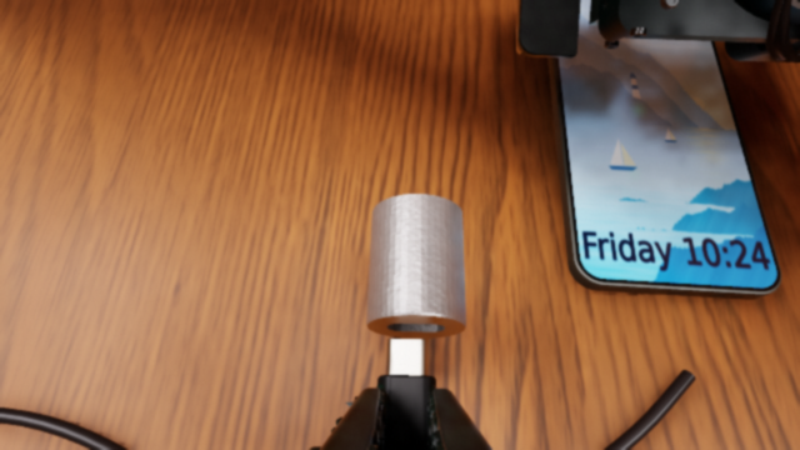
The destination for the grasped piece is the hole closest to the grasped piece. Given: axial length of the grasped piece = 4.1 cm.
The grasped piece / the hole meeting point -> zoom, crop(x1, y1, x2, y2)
crop(270, 230, 490, 450)
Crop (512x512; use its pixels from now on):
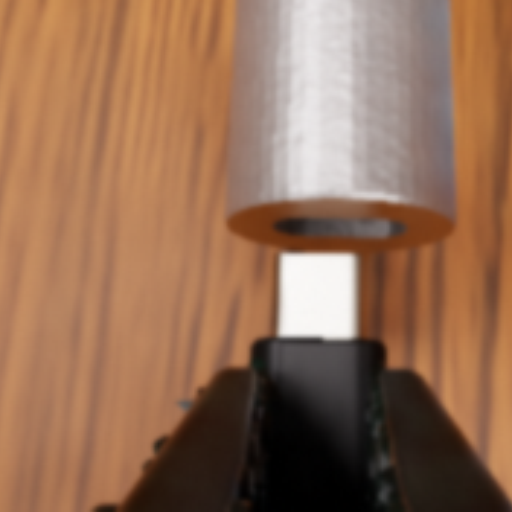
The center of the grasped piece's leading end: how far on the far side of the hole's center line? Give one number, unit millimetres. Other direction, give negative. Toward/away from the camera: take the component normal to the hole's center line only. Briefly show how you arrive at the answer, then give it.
Leading end at [319, 255], hole at [340, 227]
Gap along the axis ≈ 3.4 mm
Pushed straight in, it lands at [320, 218]
Its miss has a component of 8.7 px to the near side
Scale that way ≈ 2.6 px/mm
Offset = 8.7 / 2.6 = 3.3 mm
Answer: -3.3
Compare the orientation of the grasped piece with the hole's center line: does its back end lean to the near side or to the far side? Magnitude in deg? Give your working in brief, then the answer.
If it were straight, the grasped piece would be seen about 78° from end-on
It's seen about 80° from end-on
Its back end leans 80 - 78 = 2° to the far side, so its leading end points to the near side
Answer: far side, 2°
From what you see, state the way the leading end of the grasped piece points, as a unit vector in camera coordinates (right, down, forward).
[0.02, -0.92, 0.40]
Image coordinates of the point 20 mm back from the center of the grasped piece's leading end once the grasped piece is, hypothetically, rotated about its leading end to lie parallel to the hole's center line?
[315, 496]
